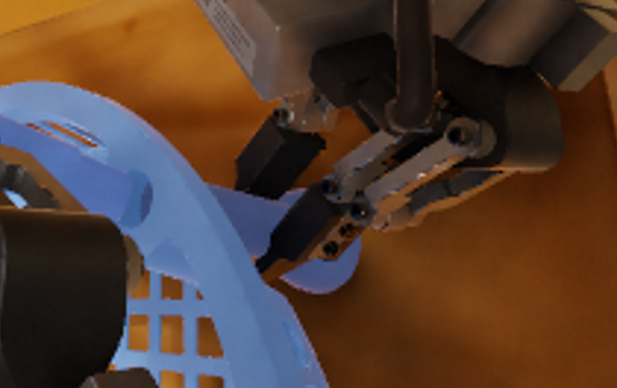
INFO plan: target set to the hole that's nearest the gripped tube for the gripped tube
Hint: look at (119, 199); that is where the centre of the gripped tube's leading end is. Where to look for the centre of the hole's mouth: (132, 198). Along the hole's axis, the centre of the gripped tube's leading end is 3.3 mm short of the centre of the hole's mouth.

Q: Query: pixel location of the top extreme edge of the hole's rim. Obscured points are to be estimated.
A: (137, 169)
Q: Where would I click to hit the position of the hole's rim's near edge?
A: (151, 202)
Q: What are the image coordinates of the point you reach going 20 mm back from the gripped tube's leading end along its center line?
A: (65, 177)
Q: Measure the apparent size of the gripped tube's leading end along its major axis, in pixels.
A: 56 px
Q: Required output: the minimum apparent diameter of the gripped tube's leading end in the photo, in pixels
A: 21 px
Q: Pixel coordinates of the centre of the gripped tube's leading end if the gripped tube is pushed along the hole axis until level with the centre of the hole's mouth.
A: (126, 201)
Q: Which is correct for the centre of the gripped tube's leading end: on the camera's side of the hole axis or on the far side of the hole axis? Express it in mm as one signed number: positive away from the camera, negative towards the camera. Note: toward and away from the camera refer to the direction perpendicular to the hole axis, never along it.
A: +2.4
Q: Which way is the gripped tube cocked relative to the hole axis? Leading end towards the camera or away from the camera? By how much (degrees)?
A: towards, 18°
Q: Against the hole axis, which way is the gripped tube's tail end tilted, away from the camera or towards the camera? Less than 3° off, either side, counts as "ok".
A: away
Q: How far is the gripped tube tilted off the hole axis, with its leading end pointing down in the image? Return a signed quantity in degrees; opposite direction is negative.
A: +9
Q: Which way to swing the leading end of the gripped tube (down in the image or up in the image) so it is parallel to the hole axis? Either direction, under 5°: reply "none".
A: up
